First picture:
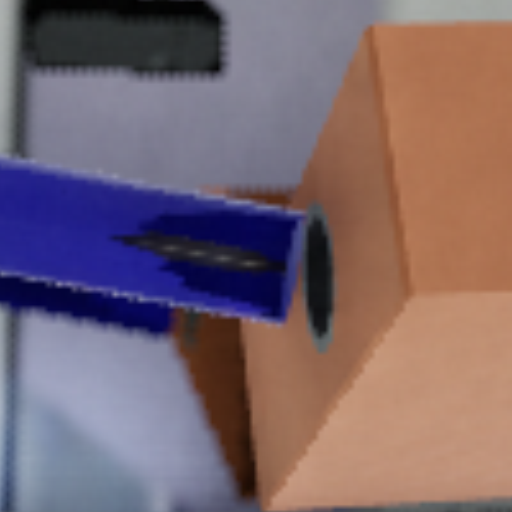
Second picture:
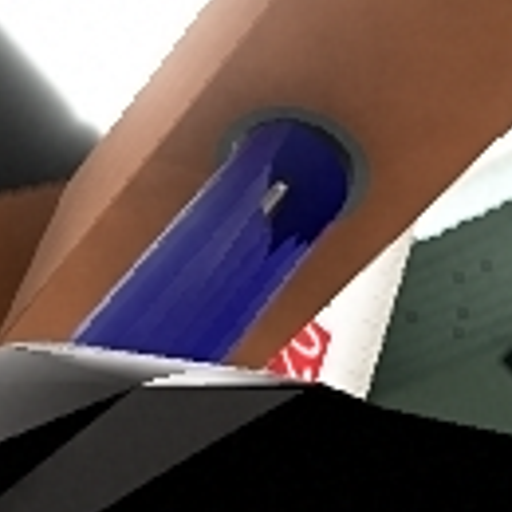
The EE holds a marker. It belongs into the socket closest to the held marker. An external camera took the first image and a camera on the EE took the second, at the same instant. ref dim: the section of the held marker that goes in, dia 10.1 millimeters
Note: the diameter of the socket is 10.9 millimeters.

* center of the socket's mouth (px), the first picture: (317, 277)
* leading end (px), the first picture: (292, 268)
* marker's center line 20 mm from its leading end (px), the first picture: (67, 226)
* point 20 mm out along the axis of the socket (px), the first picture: (92, 285)
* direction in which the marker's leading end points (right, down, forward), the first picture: [0.98, 0.18, 0.04]
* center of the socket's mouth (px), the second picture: (291, 170)
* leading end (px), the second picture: (293, 174)
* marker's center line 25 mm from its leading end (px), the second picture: (164, 330)
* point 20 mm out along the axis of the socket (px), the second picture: (240, 323)
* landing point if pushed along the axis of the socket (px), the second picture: (299, 156)
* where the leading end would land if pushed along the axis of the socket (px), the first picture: (321, 267)

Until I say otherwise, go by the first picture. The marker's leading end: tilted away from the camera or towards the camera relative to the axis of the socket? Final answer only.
towards

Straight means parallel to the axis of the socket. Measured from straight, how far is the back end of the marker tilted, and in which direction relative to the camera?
5°, away from the camera

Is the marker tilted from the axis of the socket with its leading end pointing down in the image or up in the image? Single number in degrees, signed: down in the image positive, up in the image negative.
13

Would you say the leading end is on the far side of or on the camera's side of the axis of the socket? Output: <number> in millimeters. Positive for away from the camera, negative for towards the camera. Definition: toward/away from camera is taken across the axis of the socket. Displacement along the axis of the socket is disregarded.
-1.5

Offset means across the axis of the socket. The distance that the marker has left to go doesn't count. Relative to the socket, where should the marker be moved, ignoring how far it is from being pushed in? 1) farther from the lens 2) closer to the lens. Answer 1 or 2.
1
